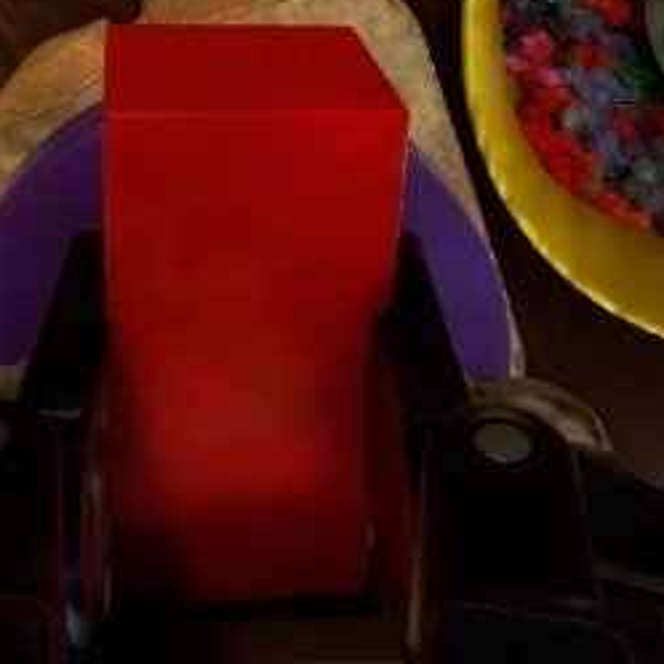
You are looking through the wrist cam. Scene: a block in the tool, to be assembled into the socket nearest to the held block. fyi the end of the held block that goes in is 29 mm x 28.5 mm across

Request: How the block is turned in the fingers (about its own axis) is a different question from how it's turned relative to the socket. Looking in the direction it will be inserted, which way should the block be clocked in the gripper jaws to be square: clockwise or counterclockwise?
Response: Clockwise
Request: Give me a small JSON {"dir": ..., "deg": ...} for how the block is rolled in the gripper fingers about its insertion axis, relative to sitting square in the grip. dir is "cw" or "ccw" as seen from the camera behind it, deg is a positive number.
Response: {"dir": "ccw", "deg": 6}
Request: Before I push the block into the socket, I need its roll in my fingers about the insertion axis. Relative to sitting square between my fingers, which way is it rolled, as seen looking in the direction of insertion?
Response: Counterclockwise
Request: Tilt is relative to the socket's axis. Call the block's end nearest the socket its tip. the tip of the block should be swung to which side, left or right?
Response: right
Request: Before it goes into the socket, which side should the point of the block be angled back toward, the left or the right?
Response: It should be angled back toward the right.
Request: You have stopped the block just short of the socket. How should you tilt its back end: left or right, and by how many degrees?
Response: Left, 2°
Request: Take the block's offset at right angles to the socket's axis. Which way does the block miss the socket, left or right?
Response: left
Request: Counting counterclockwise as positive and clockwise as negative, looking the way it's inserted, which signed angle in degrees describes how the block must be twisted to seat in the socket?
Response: -4°
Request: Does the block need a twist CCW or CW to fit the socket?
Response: It needs a 4° twist CW.
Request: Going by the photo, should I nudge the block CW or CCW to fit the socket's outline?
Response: Nudge it 4° CW.
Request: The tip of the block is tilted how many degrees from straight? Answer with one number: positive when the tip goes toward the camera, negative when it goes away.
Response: -7°
